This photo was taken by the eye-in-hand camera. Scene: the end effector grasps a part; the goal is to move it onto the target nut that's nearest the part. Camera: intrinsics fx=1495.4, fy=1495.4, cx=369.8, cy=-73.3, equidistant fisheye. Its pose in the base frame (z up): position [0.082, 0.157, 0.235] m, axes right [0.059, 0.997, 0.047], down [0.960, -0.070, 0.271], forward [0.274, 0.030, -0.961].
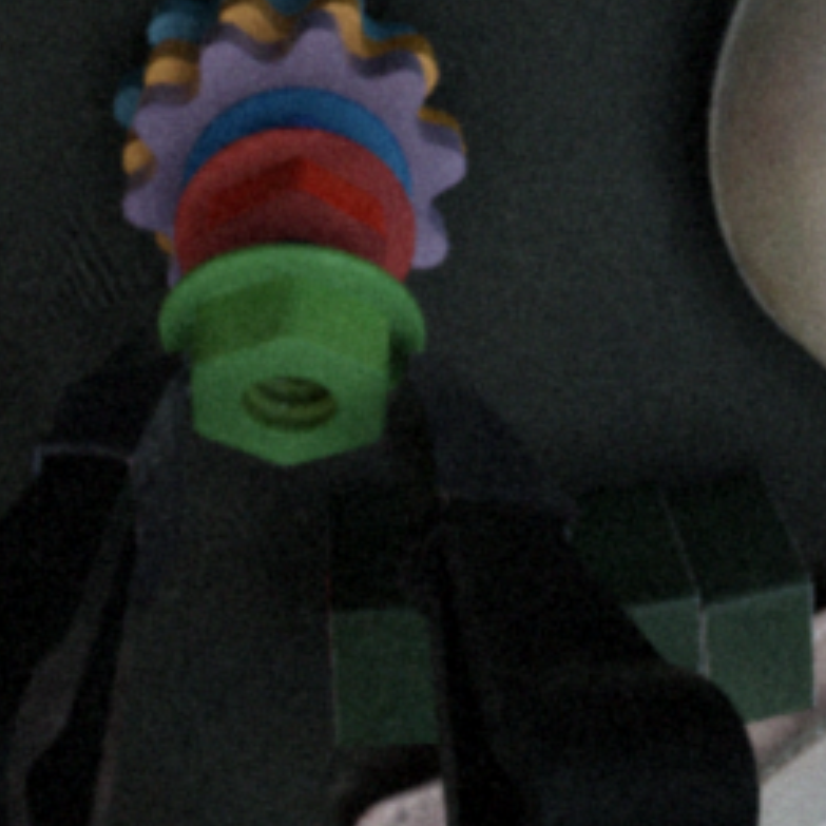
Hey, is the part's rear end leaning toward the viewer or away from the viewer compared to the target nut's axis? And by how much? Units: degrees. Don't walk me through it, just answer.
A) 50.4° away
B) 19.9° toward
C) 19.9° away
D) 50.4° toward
C
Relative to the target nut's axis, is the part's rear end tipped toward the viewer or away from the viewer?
Away
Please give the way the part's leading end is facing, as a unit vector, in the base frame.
[-0.34, 0.06, -0.94]
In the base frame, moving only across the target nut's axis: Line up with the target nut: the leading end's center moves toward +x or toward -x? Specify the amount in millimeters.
-x, 1.7 mm
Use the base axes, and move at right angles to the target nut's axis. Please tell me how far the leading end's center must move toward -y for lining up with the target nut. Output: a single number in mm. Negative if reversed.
-0.6
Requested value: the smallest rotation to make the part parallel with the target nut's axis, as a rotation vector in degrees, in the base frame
[-4, -20, 0]
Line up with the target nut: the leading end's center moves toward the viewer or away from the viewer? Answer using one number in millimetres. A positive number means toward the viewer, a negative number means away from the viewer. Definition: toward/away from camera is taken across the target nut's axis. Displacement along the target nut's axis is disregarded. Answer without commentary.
1.8
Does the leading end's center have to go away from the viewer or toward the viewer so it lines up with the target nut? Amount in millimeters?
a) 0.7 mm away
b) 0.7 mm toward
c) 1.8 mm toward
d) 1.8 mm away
c
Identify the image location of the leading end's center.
(292, 327)
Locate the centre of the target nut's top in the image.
(295, 279)
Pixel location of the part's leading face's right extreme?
(424, 330)
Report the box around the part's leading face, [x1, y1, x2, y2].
[159, 238, 424, 404]
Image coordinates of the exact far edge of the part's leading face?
(294, 404)
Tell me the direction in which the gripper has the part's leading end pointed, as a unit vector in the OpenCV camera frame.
[0.00, -0.58, 0.81]
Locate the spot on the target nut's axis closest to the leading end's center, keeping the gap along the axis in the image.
(295, 315)
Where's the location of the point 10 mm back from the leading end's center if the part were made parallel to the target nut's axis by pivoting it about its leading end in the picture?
(292, 368)
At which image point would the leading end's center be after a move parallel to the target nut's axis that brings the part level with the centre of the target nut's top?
(292, 290)
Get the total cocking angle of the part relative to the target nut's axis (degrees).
20.0°
